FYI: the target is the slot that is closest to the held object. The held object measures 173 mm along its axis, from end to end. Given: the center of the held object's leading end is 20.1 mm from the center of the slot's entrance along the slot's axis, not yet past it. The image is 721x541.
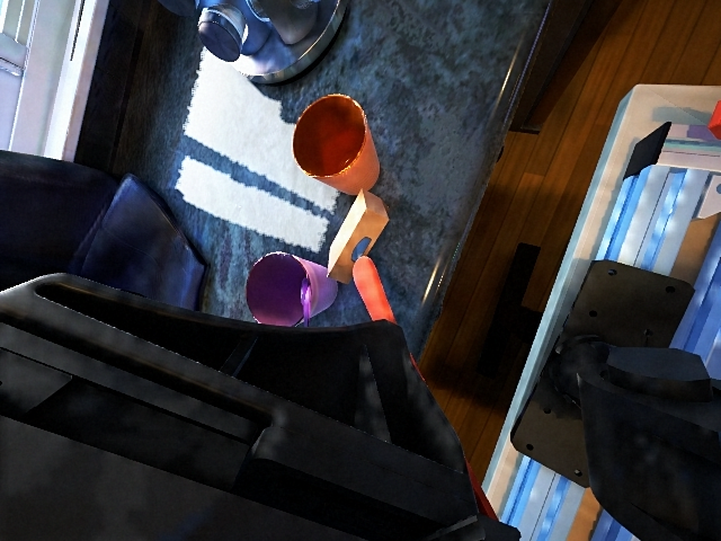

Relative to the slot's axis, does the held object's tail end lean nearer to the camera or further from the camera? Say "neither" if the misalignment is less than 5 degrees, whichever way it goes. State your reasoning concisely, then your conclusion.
Leading end at x=358, y=262
50 mm back along its center line: x=377, y=304
If it were straight, that would be at x=362, y=304
The difference has a component of 2.5 px further from the camera
At about 1.19 px/mm, that's 2.5 / 1.19 = 2.1 mm
Its tail end leans asin(2.1 / 50) = 2° that way, so its leading end points nearer to the camera
Final answer: neither
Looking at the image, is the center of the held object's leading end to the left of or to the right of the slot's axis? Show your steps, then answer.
Leading end at x=358, y=262, slot at x=359, y=249
Gap along the axis ≈ 20.1 mm
Pushed straight in, it lands at x=357, y=250
Its miss has a component of 2.1 px to the left
Scale that way ≈ 1.16 px/mm
Offset = 2.1 / 1.16 = 1.8 mm
Final answer: left
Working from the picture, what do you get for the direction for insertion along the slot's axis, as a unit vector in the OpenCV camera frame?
[-0.05, -0.55, 0.83]
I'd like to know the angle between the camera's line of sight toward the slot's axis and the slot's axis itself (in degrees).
29 degrees
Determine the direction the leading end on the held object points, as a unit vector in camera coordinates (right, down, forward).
[-0.24, -0.56, 0.79]
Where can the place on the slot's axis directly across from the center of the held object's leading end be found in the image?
x=361, y=261
